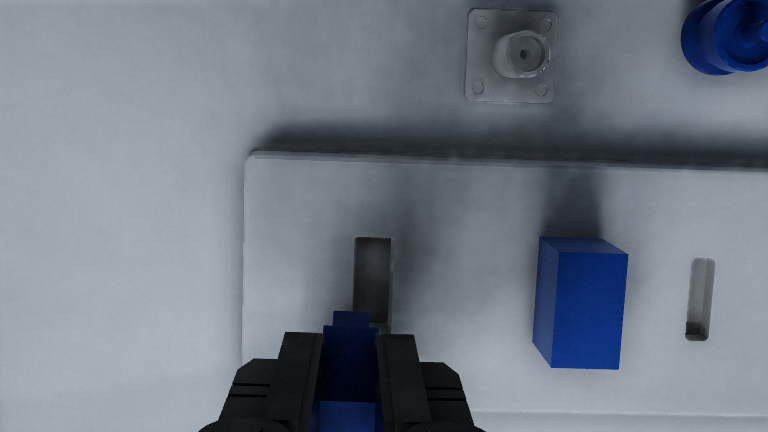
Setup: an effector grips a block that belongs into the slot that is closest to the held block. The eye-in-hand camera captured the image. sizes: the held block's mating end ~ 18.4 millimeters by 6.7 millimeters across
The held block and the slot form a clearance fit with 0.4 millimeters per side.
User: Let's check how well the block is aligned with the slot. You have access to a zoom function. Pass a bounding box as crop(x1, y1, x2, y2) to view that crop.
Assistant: crop(210, 122, 520, 432)
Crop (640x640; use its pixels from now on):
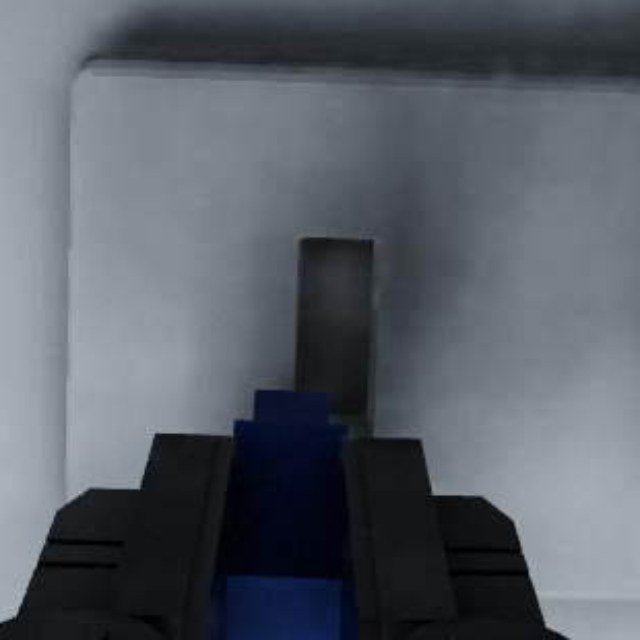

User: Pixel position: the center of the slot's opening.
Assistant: (335, 342)

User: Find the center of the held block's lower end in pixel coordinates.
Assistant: (287, 482)

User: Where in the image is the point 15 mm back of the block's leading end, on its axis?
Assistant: (284, 563)

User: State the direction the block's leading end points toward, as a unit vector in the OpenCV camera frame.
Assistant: [-0.02, -0.31, 0.95]

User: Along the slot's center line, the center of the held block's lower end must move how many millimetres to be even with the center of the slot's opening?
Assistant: Unclear when looking along the axis: roughly 0 to 7 mm. A side view would help.

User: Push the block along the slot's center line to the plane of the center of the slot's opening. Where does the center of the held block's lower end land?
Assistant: (287, 473)

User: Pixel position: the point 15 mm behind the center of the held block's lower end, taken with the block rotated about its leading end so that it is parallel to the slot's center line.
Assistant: (288, 535)

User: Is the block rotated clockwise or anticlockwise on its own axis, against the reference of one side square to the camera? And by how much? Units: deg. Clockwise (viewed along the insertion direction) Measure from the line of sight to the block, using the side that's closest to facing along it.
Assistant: clockwise, 1°

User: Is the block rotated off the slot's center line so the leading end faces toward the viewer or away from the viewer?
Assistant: toward

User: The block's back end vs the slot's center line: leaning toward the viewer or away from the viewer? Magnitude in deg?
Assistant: away, 10°

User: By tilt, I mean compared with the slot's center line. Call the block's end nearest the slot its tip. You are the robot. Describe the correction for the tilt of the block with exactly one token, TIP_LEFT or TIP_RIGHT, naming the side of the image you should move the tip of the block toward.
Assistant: TIP_LEFT

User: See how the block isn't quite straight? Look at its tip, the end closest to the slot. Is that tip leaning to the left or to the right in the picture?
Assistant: Right

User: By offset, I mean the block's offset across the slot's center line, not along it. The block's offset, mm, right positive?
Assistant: -5.5 mm

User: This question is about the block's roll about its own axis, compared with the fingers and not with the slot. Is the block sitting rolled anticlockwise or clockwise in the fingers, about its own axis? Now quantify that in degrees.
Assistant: clockwise, 1°

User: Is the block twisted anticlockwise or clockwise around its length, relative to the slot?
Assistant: clockwise

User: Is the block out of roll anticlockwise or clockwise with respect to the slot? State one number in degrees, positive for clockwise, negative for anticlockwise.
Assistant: 2

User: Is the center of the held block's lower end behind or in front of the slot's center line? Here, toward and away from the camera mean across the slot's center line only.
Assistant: behind
